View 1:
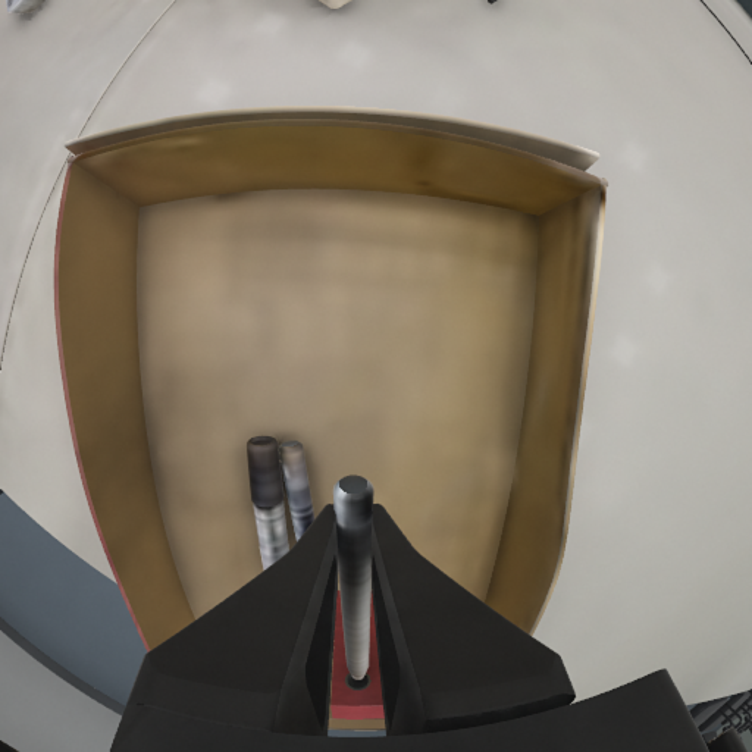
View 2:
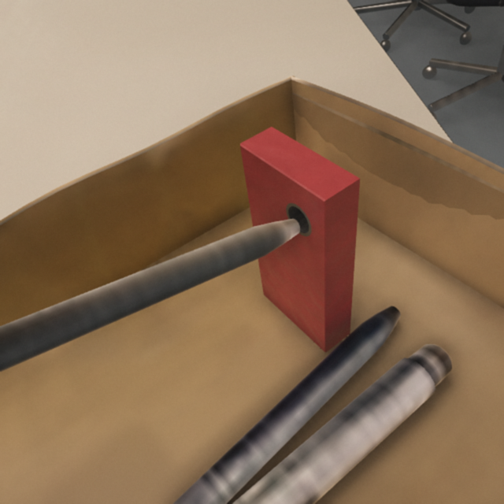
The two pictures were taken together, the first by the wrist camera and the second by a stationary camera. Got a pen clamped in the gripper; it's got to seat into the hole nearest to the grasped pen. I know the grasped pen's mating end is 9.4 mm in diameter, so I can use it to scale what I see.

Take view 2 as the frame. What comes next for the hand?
Tilt the pen's rear end 8° toward the bottom of the picture and 10° away from the viewer, pivoting on its leading end. Shift the pen 1.2 mm toward the top of the picture and 1.9 mm toward the viewer. Then push it straight in.
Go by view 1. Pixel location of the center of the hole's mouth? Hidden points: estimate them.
[357, 680]
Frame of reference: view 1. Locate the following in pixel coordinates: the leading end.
[358, 675]
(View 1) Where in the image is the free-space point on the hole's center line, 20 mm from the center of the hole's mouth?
[356, 660]
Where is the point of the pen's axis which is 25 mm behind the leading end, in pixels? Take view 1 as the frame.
[357, 659]
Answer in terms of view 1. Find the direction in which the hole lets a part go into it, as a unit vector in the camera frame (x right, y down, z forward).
[-0.01, 0.98, 0.21]
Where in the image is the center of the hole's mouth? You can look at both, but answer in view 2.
[298, 219]
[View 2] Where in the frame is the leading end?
[294, 226]
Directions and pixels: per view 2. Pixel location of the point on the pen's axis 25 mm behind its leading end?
[238, 249]
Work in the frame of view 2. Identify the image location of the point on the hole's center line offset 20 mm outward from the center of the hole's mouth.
[254, 247]
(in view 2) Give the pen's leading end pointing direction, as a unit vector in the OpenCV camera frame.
[0.80, -0.34, 0.50]
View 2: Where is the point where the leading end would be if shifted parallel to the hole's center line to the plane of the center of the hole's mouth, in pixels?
[298, 224]
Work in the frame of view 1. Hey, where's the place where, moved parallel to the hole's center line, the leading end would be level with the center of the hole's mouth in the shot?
[358, 677]
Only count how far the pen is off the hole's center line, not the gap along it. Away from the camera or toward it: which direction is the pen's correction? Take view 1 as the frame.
Toward the camera.
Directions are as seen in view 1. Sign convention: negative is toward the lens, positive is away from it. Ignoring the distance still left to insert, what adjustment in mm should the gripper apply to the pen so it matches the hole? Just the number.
-2.2
